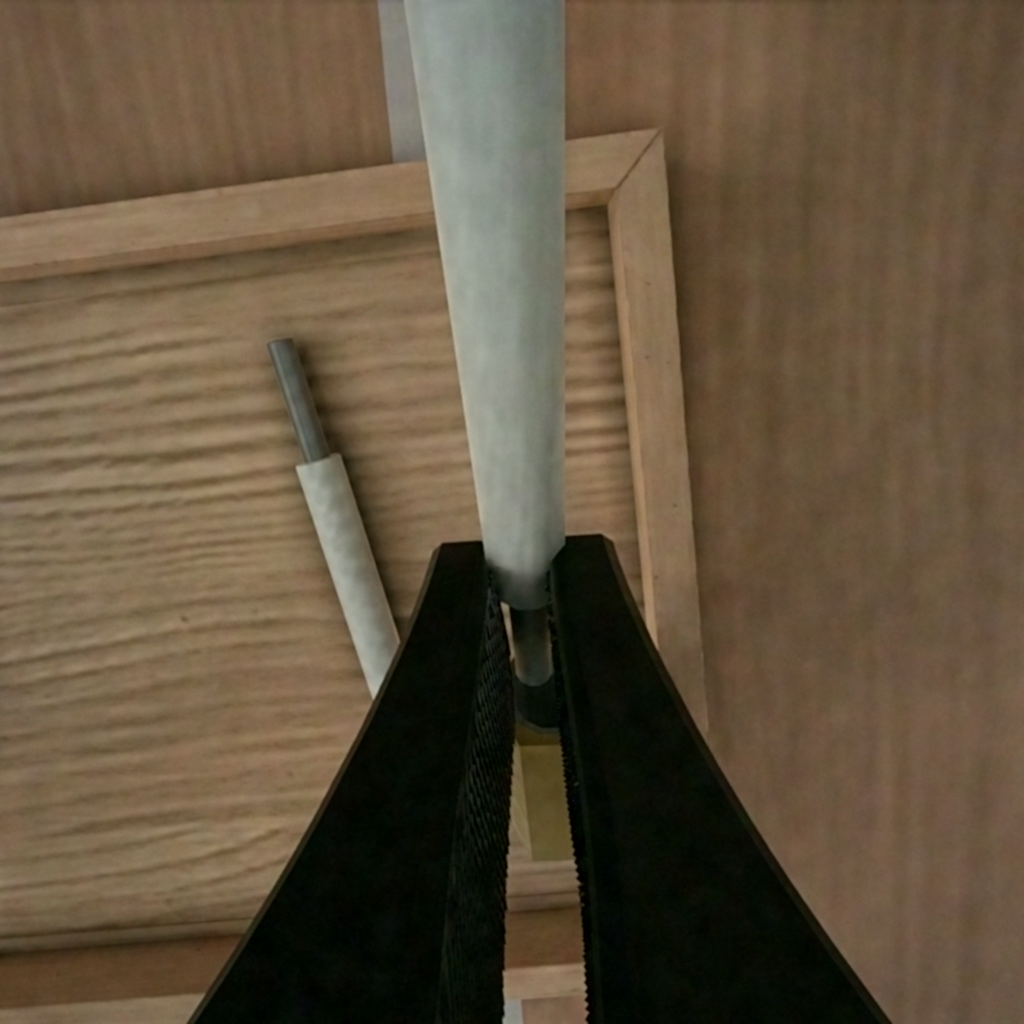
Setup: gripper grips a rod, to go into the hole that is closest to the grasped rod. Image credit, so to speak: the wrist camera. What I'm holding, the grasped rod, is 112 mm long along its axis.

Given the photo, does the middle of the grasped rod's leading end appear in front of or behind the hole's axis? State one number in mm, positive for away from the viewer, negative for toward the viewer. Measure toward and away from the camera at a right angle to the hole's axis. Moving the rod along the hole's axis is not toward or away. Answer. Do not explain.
0.2
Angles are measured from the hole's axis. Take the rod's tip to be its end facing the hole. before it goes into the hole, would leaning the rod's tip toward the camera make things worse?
no
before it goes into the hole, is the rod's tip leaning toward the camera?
no
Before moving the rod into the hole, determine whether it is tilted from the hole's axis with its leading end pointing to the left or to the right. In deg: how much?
0°
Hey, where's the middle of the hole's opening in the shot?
(550, 694)
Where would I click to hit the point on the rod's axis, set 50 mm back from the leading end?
(513, 384)
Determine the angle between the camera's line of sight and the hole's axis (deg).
30°
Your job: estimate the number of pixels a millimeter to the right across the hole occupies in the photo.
7.3
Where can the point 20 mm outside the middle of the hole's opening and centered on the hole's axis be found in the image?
(546, 605)
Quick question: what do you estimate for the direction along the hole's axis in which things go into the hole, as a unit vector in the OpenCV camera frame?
[0.06, 0.69, 0.72]
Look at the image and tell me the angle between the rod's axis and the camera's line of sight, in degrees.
26°
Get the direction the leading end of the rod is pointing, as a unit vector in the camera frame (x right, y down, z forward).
[0.06, 0.61, 0.79]
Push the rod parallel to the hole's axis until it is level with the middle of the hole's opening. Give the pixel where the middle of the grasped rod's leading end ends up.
(535, 694)
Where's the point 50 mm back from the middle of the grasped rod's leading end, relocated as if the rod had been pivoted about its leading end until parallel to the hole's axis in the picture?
(509, 344)
